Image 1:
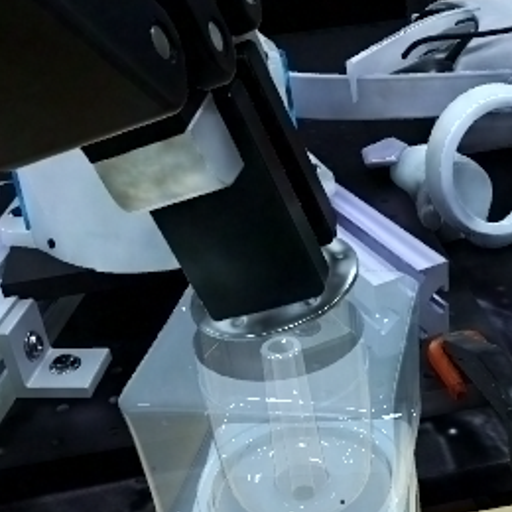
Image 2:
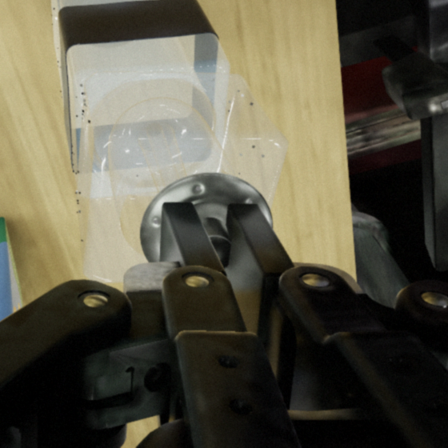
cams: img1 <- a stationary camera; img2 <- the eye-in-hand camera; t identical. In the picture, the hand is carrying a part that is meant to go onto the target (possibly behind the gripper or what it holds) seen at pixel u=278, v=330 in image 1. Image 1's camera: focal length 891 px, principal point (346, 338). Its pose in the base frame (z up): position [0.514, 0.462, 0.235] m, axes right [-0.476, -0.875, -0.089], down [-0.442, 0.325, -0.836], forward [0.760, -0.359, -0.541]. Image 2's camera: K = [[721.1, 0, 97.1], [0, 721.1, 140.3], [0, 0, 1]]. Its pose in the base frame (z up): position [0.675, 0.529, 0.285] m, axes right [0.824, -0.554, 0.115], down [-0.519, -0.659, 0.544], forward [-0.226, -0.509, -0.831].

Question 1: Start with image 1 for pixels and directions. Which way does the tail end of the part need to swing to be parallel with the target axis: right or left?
right
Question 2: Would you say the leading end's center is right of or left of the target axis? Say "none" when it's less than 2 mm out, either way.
none
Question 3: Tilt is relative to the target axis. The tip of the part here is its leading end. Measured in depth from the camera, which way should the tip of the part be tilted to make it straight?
Toward the camera
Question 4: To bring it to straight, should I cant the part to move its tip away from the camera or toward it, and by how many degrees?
Tip toward the camera, 3.1°
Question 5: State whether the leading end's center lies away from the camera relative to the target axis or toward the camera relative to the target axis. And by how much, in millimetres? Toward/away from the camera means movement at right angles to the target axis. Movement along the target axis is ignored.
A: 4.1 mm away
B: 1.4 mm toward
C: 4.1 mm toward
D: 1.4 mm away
A
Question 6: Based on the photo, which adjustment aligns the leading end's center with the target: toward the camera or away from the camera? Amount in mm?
toward, 4.1 mm
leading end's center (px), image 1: (274, 285)
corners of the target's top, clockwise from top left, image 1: (196, 267), (418, 268), (388, 413), (110, 403)
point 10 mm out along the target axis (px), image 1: (271, 281)
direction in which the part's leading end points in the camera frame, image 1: [0.25, 0.77, 0.59]
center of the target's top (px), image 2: (182, 215)
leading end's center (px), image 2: (206, 231)
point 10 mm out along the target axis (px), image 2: (192, 242)
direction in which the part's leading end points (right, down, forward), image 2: [-0.02, -0.41, 0.91]
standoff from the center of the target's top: 7.0 mm
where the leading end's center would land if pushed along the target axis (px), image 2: (199, 212)
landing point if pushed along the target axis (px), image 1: (279, 318)
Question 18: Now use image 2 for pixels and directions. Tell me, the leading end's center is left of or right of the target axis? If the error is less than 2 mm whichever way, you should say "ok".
right
